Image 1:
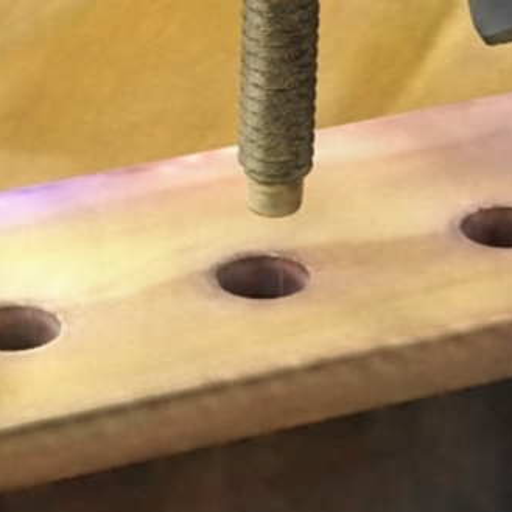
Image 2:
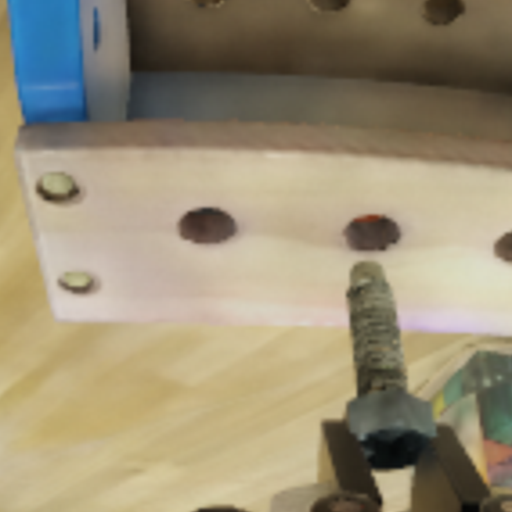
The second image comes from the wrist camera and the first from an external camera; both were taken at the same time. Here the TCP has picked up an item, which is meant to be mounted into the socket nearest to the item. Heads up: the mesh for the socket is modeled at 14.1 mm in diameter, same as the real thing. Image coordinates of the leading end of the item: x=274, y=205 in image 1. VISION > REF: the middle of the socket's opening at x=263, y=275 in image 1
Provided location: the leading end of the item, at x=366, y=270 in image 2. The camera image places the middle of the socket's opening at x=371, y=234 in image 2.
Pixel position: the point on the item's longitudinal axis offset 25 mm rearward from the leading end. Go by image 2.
x=377, y=351
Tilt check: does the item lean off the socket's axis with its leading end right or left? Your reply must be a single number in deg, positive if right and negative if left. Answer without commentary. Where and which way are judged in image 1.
-2
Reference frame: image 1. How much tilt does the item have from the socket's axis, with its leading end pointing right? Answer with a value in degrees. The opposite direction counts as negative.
-2
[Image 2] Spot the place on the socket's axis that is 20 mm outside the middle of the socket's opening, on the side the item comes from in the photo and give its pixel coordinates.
x=379, y=298
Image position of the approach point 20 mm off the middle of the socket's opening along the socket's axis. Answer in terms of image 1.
x=262, y=157
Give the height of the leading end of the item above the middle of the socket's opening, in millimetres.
11.2 mm
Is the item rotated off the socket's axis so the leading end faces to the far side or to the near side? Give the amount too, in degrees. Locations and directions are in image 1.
far side, 5°
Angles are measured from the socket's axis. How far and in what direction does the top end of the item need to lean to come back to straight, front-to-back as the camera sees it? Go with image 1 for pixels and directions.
5° away from the camera
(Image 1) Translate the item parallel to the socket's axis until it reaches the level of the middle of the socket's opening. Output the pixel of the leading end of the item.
x=274, y=270
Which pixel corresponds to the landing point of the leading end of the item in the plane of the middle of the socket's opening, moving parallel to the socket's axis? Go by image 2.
x=362, y=235
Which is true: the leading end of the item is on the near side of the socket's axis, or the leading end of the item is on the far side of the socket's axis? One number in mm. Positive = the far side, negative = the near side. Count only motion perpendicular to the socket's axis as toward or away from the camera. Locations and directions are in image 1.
1.5
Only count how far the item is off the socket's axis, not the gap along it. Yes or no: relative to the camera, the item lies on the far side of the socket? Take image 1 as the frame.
Yes
